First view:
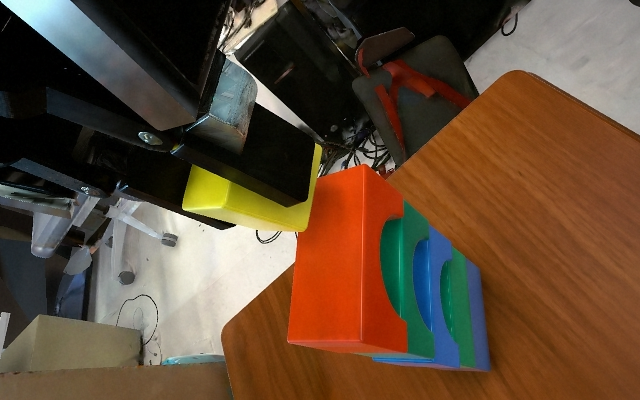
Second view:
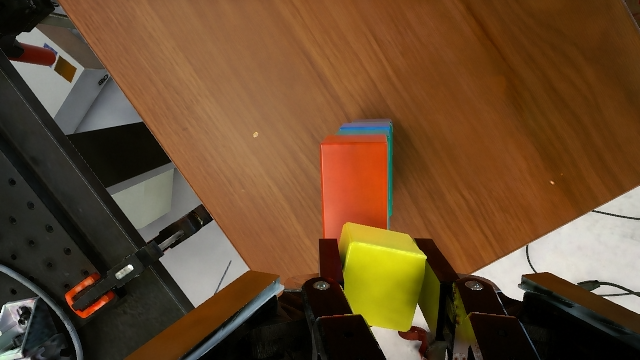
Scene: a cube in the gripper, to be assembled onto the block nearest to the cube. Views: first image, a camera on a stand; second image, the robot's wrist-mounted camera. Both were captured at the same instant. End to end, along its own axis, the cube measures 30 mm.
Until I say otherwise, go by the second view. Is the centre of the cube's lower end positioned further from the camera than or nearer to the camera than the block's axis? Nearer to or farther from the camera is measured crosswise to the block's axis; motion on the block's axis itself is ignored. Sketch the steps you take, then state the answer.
The second view: leading end at [369, 260], block at [354, 209]
The first view: leading end at [289, 190], block at [326, 249]
Let g be the gap along the axis, d the offset away from the second view's camera, and s the offset to the right in the second view
s ≈ 8.8 mm
In the second view it looks 19.4 mm out along the axis: 0.29 g + 0.95 d - 0.08 s = 19.4
In the first view it looks 20.3 mm out along the axis: 0.66 g + 0.28 d + 0.7 s = 20.3
Solving: g = 14.3 mm, d = 16.8 mm
Answer: Further

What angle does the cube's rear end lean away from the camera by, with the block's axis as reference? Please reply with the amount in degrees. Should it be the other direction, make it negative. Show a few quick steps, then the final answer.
Leading end at [369, 260]
20 mm back along its center line: [377, 278]
If it were straight, that would be at [368, 282]
The difference has a component of 4.9 px nearer to the camera
At about 2.49 px/mm, that's 4.9 / 2.49 = 2.0 mm
Its rear end leans asin(2.0 / 20) = 6° that way, so its leading end points further from the camera
Answer: -6

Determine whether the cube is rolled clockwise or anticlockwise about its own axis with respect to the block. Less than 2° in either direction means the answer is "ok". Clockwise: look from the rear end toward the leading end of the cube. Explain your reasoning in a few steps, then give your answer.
Across its leading end, its midline runs from [336, 253] to [402, 267]
Matched to the block, that would run from [335, 261] to [403, 259]
So it's rolled about 15° clockwise
Answer: Clockwise

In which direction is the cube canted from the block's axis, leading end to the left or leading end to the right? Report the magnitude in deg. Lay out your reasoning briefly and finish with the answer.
Leading end at [369, 260]
20 mm back along its center line: [377, 278]
If it were straight, that would be at [368, 282]
The difference has a component of 8.2 px to the right
At about 2.73 px/mm, that's 8.2 / 2.73 = 3.0 mm
Its rear end leans asin(3.0 / 20) = 9° that way, so its leading end points to the left
Answer: Left, 9°
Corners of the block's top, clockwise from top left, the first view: [301, 181], [365, 161], [362, 343], [285, 343]
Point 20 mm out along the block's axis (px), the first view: [287, 229]
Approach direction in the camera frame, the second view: [0.13, -0.22, 0.97]
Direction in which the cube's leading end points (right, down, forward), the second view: [-0.02, -0.14, 0.99]
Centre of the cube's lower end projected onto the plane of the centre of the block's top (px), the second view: [370, 247]
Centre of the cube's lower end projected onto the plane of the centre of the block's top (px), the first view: [314, 206]

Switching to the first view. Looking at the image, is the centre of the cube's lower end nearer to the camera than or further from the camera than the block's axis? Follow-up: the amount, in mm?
Further, 15.2 mm
